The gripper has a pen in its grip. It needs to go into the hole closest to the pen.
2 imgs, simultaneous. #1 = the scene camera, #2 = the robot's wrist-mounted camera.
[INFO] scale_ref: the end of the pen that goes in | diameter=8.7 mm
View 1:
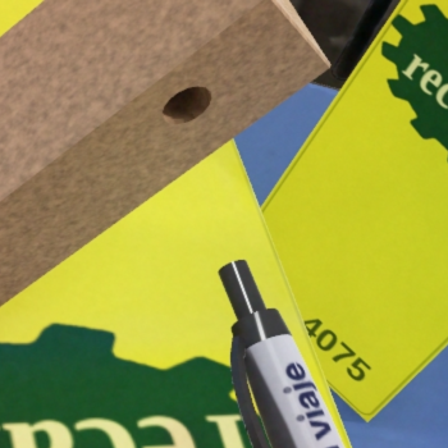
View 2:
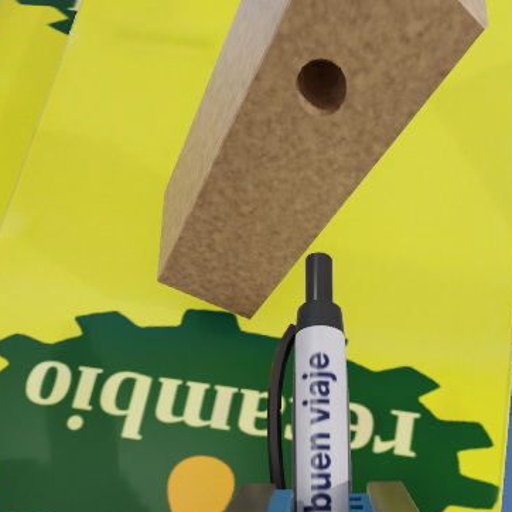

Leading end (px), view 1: (232, 267)
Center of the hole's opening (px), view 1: (187, 105)
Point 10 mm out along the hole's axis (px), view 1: (210, 148)
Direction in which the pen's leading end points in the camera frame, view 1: [-0.33, -0.87, 0.36]
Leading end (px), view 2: (318, 261)
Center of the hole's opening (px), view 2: (321, 89)
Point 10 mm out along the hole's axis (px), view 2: (321, 132)
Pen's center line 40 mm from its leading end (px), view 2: (321, 471)
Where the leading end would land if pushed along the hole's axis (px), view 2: (319, 138)
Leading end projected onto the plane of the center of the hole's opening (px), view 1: (165, 140)
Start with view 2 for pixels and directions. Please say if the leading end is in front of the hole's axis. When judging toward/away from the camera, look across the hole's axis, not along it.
No
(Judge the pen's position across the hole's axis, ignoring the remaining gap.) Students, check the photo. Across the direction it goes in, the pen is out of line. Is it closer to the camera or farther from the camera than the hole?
Farther
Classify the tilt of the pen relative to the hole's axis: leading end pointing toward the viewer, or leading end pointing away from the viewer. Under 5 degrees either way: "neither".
Toward
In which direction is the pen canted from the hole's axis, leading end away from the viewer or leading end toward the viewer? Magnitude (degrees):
Toward, 8 degrees
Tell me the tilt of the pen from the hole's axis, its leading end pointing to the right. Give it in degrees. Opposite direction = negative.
-1
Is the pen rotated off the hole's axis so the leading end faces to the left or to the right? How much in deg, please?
Left, 1 degree
